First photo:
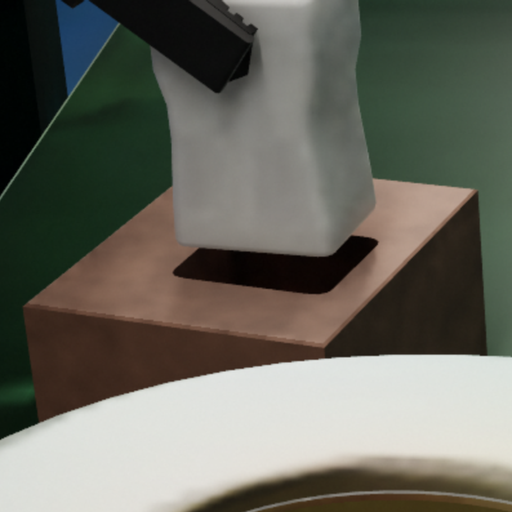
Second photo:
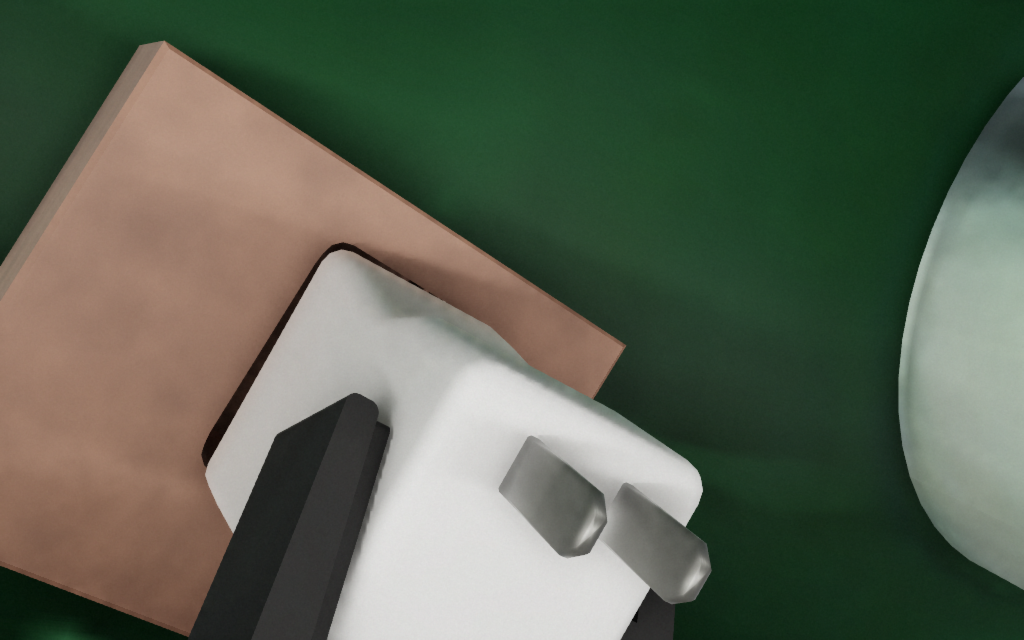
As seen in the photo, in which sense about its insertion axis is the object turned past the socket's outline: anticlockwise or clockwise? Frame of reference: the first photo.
anticlockwise
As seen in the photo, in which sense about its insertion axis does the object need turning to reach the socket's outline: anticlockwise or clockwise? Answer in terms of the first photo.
clockwise
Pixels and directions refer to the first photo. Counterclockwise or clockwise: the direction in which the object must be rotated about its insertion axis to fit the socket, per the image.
clockwise
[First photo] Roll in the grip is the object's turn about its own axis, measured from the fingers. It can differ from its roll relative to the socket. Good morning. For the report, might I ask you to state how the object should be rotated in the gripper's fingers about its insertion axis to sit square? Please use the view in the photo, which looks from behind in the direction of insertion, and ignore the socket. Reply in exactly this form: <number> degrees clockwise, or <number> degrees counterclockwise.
2 degrees clockwise
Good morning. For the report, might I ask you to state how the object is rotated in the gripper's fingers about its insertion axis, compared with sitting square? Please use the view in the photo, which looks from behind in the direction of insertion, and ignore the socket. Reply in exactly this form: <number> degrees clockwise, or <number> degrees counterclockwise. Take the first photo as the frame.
2 degrees counterclockwise
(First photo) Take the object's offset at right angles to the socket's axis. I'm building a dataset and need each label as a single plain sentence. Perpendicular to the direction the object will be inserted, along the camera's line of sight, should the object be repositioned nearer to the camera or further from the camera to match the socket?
It should be repositioned nearer to the camera.
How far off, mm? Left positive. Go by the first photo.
-1.0 mm
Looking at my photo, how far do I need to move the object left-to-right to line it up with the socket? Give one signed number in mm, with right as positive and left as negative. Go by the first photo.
-1.0 mm
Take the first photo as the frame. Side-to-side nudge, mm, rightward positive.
-1.0 mm
